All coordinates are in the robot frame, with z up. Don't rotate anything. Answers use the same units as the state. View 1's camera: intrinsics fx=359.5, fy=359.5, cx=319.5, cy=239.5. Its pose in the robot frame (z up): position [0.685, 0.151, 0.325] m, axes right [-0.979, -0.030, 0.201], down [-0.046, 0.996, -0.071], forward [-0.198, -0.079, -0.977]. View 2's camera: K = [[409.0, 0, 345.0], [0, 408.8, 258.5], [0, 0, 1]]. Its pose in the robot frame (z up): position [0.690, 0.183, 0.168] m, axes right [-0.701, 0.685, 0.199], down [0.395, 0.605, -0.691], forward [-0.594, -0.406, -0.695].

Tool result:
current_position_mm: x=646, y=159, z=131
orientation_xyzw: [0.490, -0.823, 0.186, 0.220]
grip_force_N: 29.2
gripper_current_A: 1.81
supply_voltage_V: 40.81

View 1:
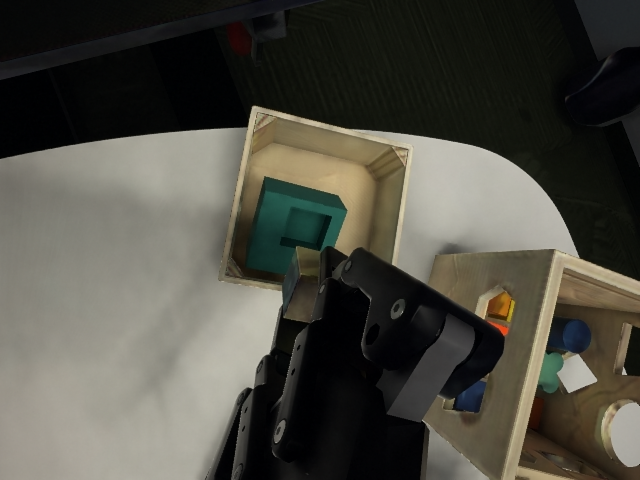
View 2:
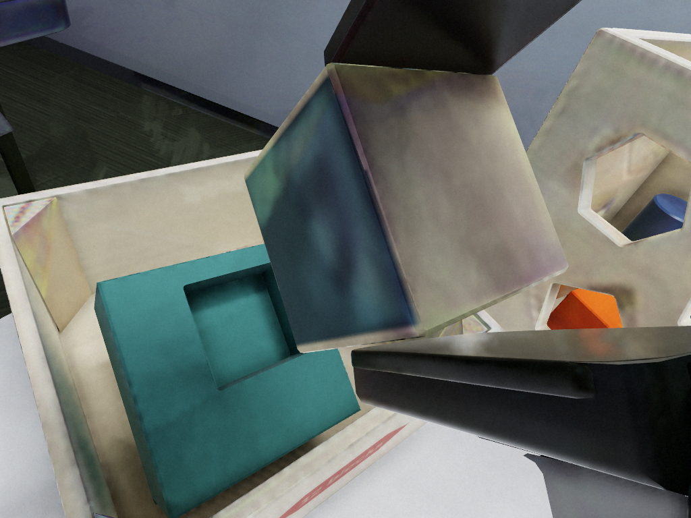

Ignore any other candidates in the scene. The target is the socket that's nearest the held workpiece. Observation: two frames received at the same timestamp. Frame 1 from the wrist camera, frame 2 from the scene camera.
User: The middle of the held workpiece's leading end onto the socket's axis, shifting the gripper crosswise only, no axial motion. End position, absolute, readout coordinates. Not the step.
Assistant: x=641, y=163, z=129

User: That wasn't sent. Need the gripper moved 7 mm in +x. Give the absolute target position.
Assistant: x=653, y=159, z=131
